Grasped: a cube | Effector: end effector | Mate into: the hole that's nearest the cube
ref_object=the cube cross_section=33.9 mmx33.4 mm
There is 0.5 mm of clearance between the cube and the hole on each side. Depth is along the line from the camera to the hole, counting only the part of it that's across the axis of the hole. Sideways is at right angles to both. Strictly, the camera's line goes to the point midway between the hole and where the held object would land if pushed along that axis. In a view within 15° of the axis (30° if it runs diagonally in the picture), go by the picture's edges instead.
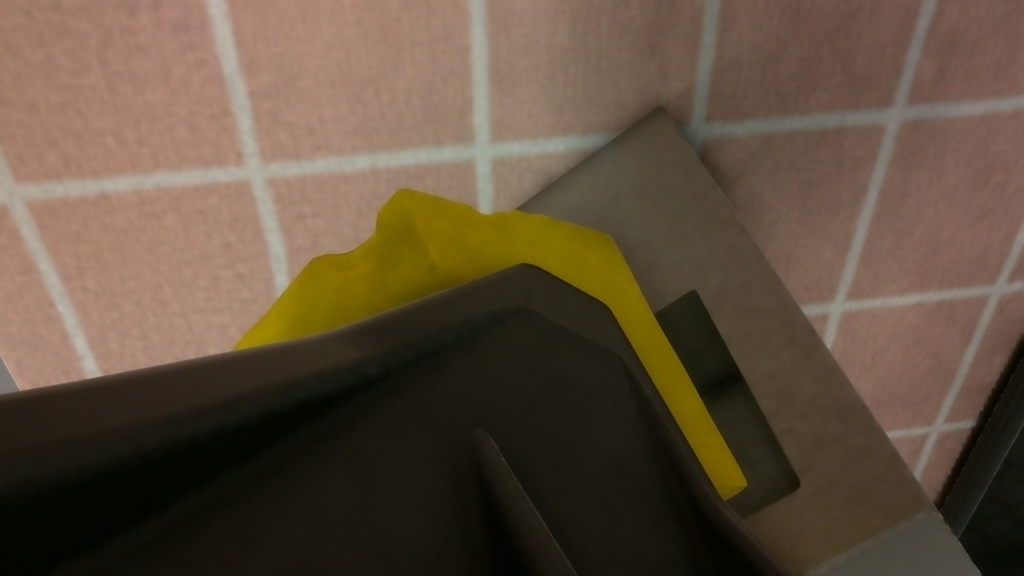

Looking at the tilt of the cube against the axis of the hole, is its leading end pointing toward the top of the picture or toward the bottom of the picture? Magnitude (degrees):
up, 23°
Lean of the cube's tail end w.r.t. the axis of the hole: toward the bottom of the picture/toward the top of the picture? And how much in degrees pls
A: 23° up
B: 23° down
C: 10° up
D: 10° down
B
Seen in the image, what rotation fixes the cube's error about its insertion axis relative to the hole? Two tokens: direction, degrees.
anticlockwise 4
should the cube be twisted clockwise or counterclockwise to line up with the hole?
counterclockwise
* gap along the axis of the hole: 10.0 mm
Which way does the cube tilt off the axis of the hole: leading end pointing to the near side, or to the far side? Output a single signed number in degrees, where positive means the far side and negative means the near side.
14
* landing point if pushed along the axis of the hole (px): [616, 463]
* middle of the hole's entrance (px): [626, 444]
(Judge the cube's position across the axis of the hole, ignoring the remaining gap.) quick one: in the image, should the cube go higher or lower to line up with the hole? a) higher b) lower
a
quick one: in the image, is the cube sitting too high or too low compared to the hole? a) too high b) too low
b
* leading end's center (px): [574, 425]
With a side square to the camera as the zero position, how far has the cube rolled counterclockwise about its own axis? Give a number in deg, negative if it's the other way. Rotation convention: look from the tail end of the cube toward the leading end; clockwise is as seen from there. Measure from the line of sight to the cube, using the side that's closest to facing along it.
32
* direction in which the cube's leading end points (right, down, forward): [0.67, 0.14, 0.73]
